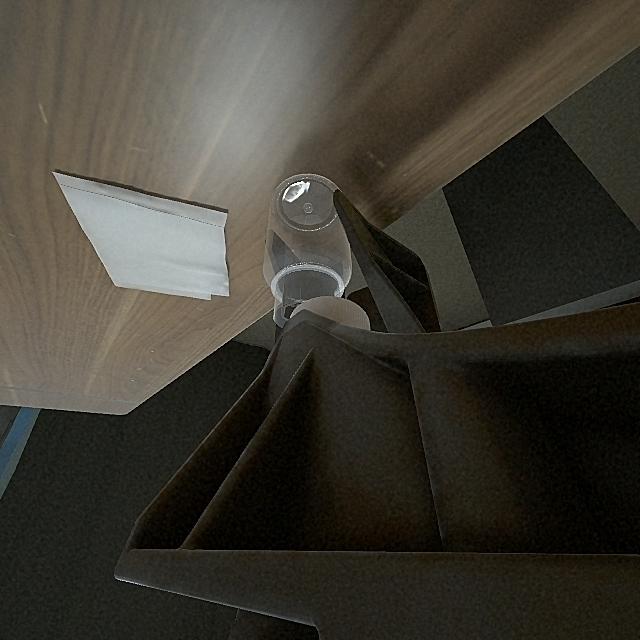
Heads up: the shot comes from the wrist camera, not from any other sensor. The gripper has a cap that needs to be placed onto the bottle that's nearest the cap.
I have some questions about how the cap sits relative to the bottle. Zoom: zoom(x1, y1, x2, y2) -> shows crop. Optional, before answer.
zoom(250, 230, 400, 380)
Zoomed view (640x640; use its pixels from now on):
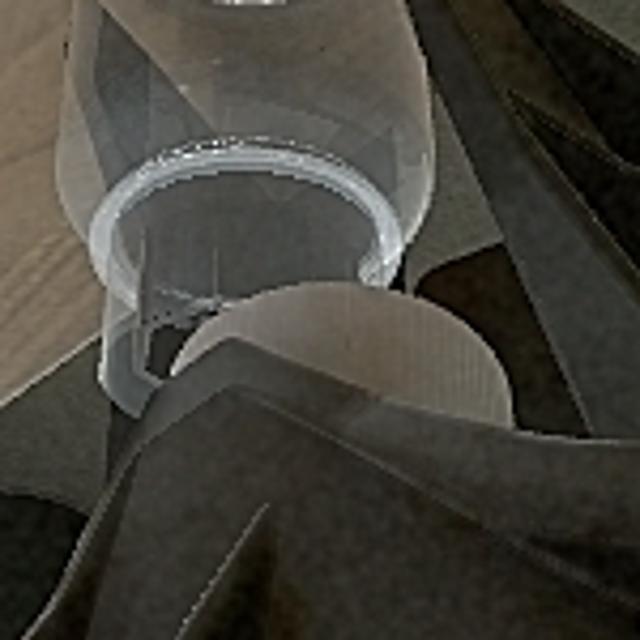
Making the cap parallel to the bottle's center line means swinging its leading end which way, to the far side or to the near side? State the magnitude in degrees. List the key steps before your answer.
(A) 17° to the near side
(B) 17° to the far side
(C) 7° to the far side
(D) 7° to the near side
If it were straight, the cap would be seen about 63° from end-on
It's seen about 46° from end-on
Its rear end leans 63 - 46 = 17° to the near side, so its leading end points to the far side
Final answer: A
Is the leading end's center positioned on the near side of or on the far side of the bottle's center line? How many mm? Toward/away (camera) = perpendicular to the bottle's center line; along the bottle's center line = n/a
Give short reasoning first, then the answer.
Leading end at (337, 413), bottle at (245, 359)
Gap along the axis ≈ 7.1 mm
Pushed straight on, it lands at (335, 356)
Its miss has a component of 2.0 px to the near side
Scale that way ≈ 4.52 px/mm
Offset = 2.0 / 4.52 = 0.4 mm
Final answer: Near side, 0.4 mm
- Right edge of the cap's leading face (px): (510, 419)
